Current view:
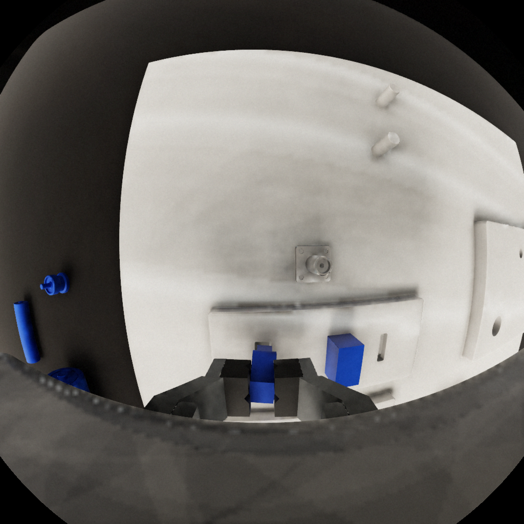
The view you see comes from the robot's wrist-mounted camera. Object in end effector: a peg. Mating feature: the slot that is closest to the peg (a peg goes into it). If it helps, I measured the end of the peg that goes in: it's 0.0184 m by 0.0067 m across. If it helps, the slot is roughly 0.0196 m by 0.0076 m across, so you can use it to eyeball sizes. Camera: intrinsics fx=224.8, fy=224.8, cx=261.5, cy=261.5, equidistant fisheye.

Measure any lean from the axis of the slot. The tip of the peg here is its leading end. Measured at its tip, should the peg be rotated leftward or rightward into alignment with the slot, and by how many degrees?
Leftward, 4°
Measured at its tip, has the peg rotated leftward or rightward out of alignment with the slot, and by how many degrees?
Rightward, 4°
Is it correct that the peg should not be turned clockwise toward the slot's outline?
Yes
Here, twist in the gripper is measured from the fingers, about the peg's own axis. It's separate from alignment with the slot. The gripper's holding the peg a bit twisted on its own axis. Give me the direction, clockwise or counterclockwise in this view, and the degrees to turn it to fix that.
Counterclockwise, 5°
